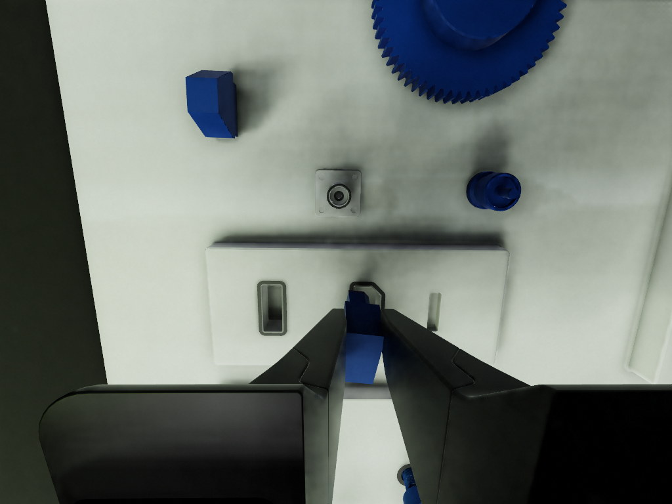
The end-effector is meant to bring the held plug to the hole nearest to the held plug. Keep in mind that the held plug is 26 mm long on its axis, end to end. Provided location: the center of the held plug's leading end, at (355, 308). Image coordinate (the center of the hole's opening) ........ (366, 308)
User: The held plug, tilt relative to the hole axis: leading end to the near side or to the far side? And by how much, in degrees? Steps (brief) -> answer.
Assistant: Leading end at (355, 308)
20 mm back along its center line: (359, 345)
If it were straight, that would be at (359, 332)
The difference has a component of 13.6 px to the far side
At about 2.75 px/mm, that's 13.6 / 2.75 = 4.9 mm
Its rear end leans asin(4.9 / 20) = 14° that way, so its leading end points to the near side
Final answer: near side, 14°
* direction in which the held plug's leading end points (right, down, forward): [-0.01, -0.47, 0.88]
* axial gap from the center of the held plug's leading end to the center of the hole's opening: 2.6 mm
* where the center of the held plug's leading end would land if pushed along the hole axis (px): (354, 306)
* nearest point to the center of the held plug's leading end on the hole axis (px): (366, 311)
